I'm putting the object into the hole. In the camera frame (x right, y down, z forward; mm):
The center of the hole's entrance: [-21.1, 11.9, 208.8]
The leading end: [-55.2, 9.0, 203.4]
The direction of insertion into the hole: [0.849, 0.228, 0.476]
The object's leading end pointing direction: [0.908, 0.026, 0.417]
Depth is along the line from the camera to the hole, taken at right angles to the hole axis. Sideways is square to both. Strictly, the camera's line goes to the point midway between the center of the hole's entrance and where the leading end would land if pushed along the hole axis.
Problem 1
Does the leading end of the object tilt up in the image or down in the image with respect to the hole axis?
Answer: Up

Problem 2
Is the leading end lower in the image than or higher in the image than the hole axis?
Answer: Lower

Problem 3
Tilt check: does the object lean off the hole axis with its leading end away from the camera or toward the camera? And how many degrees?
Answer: Toward, 4°

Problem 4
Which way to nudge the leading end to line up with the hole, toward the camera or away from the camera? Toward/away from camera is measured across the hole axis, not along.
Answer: Toward
